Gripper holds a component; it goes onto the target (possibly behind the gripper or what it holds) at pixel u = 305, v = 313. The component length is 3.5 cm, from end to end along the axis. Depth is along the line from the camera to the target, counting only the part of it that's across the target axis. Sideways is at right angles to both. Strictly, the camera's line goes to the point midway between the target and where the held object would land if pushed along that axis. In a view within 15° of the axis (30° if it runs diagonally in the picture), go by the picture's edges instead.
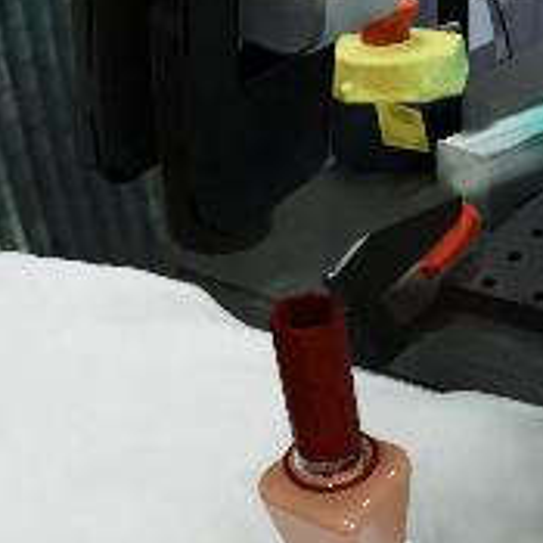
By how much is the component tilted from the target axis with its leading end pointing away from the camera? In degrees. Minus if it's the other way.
10

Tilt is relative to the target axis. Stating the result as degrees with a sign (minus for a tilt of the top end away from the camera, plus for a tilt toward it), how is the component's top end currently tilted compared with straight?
+10°

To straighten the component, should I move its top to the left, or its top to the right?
Top to the left

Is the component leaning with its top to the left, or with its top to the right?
Top to the right

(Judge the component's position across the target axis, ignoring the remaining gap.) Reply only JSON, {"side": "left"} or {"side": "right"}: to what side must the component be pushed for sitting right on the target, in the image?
{"side": "right"}

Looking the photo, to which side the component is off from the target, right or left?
Left
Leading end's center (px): (221, 220)
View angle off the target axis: 57 degrees
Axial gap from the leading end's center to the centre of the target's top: 19.4 mm
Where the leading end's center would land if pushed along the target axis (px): (241, 327)
